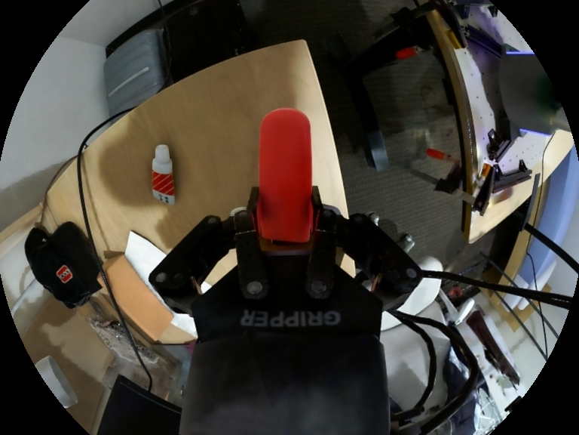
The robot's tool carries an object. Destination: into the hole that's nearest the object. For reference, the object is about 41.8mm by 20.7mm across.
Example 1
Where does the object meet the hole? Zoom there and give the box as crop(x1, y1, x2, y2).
crop(170, 60, 410, 300)
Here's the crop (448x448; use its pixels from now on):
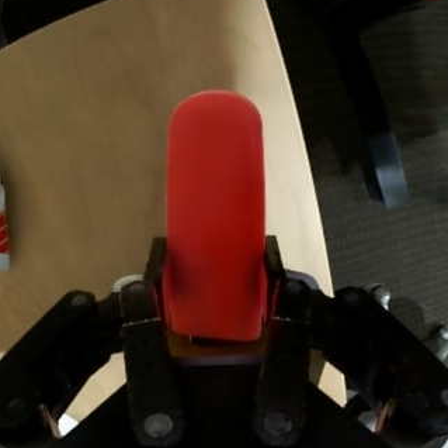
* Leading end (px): [217, 323]
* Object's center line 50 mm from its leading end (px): [216, 230]
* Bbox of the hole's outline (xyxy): [189, 309, 284, 347]
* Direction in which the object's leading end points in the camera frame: [0.00, 0.80, 0.60]
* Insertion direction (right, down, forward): [0.00, 0.76, 0.65]
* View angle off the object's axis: 48.5 degrees
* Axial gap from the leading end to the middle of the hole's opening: 5.0 mm
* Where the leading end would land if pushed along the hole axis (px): [217, 330]

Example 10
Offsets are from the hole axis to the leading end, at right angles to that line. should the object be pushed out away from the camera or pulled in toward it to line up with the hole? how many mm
pushed out away from the camera, 2.4 mm

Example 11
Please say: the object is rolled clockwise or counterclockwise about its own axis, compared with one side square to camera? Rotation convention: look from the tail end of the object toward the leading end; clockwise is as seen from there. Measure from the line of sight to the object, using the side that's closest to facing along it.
Clockwise

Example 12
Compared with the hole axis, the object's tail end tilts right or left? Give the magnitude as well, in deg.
Right, 0.1 degrees

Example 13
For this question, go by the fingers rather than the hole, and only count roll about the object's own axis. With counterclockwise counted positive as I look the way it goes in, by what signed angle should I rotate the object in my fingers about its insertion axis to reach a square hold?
9.2°

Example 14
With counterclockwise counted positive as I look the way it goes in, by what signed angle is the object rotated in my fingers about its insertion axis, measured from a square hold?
-9.2°

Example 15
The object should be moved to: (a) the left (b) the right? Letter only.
b

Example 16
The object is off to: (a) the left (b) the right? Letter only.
a

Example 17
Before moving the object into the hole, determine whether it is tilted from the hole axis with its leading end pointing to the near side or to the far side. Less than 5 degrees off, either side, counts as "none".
none

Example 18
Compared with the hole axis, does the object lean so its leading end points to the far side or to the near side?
Near side

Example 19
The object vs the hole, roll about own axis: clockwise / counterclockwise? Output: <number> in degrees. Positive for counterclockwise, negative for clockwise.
-11.4

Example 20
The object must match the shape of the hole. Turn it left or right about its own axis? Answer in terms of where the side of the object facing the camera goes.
Right
